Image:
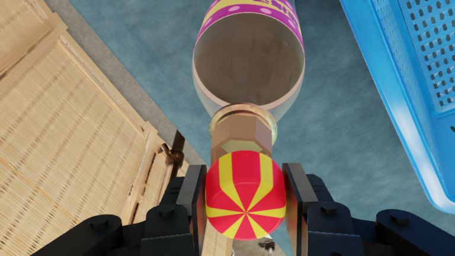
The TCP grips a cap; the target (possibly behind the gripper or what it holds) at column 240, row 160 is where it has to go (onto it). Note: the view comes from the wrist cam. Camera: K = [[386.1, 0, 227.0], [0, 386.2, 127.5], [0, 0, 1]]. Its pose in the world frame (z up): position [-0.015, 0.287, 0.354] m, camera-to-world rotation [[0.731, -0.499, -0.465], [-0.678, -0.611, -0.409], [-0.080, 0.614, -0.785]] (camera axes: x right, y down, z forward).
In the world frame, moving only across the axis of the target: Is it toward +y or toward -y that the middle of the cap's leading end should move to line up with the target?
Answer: +y

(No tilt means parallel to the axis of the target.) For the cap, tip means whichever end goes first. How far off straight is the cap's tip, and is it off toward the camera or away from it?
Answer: 10°, away from the camera

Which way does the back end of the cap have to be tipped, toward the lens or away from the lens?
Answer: Away from the lens

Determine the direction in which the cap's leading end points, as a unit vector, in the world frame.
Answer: [-0.17, -0.08, -0.98]

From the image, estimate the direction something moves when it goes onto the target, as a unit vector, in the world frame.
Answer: [0.00, 0.00, -1.00]

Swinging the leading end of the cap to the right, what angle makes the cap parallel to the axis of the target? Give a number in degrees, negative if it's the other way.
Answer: 4

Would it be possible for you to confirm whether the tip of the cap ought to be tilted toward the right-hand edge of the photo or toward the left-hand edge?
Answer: It ought to be tilted toward the right-hand edge.

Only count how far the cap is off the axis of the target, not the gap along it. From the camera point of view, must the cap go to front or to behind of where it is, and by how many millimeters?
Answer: To front, 7.3 mm

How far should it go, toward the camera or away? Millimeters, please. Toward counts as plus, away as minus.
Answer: +7.3 mm

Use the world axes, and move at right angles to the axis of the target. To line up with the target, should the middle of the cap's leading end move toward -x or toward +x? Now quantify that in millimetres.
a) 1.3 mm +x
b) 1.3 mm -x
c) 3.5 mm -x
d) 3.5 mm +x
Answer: d

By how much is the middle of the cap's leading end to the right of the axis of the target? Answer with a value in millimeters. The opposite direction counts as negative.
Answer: 2.3

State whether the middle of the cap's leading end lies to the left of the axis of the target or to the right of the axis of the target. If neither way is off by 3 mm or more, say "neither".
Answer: neither
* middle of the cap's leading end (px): [244, 183]
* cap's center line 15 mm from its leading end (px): [245, 207]
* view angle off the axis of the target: 43 deg
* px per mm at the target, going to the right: 2.5
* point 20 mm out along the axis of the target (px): [237, 198]
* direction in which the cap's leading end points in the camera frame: [0.01, -0.47, 0.88]
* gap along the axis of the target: 5.1 mm
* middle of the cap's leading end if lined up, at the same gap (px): [239, 169]
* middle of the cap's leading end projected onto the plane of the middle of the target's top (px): [245, 174]
